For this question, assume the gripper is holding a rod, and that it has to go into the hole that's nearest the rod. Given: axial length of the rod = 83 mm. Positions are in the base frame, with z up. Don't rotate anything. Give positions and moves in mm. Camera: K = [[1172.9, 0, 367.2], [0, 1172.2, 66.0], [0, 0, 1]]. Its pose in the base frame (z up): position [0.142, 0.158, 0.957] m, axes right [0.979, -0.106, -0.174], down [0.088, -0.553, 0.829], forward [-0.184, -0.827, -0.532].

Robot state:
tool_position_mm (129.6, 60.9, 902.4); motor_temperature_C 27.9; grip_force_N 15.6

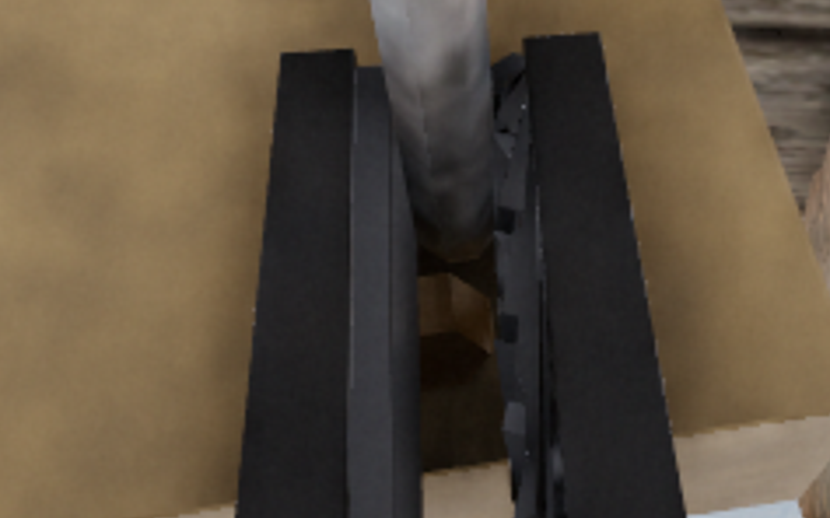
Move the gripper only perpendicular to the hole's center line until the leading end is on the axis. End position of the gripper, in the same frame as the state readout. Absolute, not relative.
(128.4, 60.9, 911.9)
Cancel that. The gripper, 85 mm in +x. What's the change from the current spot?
(85.0, 0.0, 0.0)
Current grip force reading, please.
15.6 N
